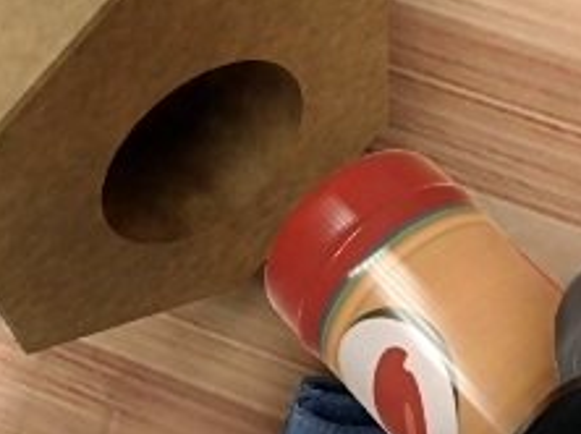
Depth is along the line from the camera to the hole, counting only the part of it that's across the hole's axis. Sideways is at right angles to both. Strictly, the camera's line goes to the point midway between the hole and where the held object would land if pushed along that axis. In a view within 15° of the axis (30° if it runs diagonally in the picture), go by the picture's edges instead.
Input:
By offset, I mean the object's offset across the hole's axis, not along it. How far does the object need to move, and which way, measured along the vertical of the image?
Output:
7.4 mm toward the bottom
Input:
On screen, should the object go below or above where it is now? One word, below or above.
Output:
below
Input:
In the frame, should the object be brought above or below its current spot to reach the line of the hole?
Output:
Below
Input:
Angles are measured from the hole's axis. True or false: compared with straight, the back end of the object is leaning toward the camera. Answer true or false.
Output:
true
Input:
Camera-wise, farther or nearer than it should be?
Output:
Farther
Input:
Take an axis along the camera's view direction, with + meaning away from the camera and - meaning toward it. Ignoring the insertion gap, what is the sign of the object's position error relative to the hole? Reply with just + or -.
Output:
+
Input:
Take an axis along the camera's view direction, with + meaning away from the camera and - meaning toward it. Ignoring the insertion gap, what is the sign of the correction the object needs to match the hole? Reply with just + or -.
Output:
-
